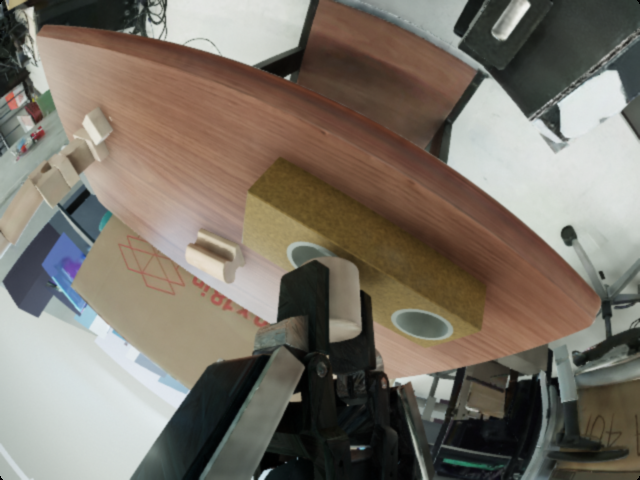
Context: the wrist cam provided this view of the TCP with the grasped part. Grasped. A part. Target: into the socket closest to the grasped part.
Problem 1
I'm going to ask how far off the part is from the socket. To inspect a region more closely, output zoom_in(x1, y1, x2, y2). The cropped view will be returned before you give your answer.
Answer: zoom_in(280, 180, 450, 350)
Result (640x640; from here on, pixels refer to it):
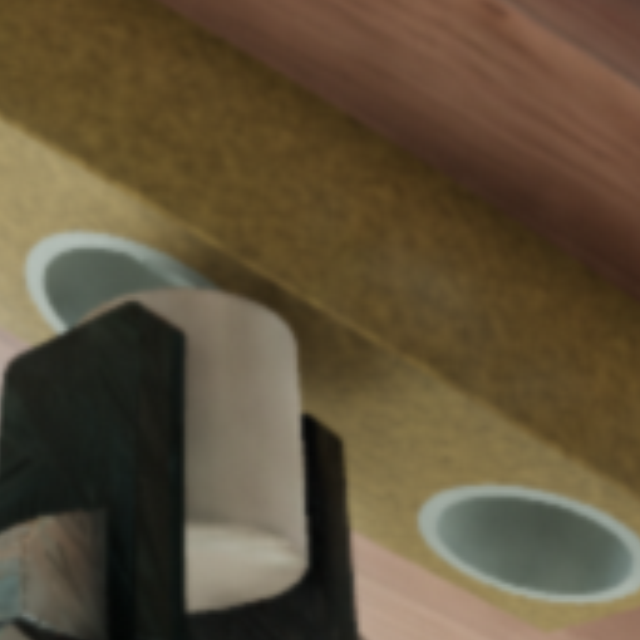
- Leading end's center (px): [181, 351]
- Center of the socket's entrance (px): [143, 325]
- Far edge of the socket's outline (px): [121, 370]
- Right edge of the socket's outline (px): [244, 379]
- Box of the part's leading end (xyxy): [67, 284, 295, 406]
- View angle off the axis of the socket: 61°
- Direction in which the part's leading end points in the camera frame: [0.02, -0.78, 0.63]
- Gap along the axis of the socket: 7 mm
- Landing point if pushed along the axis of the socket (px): [202, 311]
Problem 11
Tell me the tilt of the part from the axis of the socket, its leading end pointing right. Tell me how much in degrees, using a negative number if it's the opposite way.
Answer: -23
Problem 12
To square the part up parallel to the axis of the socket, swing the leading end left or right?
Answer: Right
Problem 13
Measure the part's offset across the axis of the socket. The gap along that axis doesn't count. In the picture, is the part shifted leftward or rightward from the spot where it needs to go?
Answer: It's shifted rightward.
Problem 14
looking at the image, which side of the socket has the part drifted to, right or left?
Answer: right
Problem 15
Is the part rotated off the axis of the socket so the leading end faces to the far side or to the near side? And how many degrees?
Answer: 7° to the far side
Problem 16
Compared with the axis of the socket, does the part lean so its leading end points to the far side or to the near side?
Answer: Far side
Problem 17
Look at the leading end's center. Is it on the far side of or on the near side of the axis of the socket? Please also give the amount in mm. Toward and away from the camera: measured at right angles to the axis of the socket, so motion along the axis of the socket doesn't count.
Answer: 11 mm to the near side
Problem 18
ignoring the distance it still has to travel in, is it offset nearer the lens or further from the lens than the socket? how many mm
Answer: nearer the lens, 11 mm
